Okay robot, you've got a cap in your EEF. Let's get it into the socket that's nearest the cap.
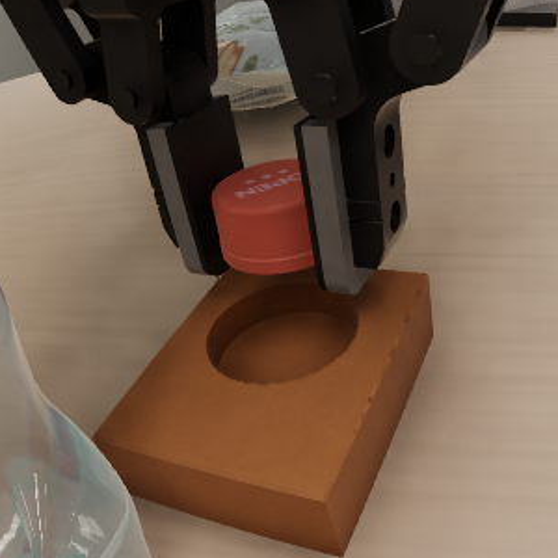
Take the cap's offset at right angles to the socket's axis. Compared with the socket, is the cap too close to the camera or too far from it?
Too far

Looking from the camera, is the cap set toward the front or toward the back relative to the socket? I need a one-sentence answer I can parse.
It is set toward the back.

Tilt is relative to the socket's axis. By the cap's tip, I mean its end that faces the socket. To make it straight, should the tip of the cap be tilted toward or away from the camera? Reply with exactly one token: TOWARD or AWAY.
AWAY

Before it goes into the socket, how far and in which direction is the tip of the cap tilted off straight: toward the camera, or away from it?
3° toward the camera

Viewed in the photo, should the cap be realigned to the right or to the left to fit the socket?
Left

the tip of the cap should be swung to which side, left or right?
right

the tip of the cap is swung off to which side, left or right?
left

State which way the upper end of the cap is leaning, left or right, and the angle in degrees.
Right, 3 degrees
